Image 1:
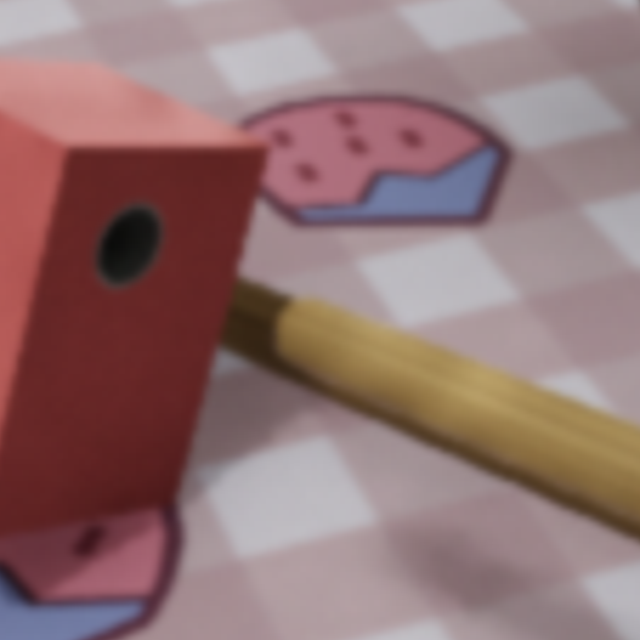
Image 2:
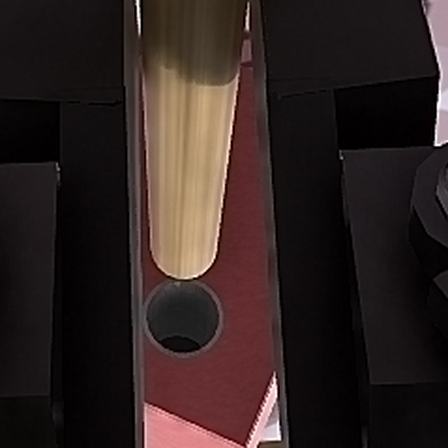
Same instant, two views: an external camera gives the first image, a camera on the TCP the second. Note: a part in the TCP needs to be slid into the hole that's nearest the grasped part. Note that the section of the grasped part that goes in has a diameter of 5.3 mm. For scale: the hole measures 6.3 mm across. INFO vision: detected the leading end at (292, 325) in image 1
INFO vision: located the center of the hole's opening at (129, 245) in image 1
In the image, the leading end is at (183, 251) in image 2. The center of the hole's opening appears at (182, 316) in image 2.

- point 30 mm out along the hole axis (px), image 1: (422, 405)
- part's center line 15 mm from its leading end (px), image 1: (454, 394)
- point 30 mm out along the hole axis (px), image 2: (194, 186)
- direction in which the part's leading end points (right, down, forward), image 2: [0.02, 0.47, 0.88]
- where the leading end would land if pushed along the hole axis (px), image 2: (177, 320)
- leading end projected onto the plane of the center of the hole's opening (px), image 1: (133, 240)
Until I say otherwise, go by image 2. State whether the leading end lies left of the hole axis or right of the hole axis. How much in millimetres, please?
0 mm
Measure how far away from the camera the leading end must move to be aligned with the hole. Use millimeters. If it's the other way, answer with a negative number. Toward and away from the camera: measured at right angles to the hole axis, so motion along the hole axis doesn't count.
0
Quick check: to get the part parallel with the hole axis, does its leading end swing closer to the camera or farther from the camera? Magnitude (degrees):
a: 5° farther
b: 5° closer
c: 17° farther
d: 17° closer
b
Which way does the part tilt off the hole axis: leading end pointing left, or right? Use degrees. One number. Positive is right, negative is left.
1
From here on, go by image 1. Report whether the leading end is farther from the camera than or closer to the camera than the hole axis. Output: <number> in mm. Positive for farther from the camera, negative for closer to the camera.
0
